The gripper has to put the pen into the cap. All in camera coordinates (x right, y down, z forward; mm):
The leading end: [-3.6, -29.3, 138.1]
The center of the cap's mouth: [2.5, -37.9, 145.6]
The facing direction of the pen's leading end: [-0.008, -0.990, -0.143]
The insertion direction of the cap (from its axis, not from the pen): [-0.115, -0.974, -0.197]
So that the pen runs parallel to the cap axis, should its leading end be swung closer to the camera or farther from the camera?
Closer
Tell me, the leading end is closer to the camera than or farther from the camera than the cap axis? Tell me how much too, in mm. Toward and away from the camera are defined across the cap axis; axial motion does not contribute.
9.0 mm closer
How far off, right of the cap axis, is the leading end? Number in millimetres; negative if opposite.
-6.8
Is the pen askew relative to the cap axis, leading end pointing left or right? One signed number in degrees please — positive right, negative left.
+6
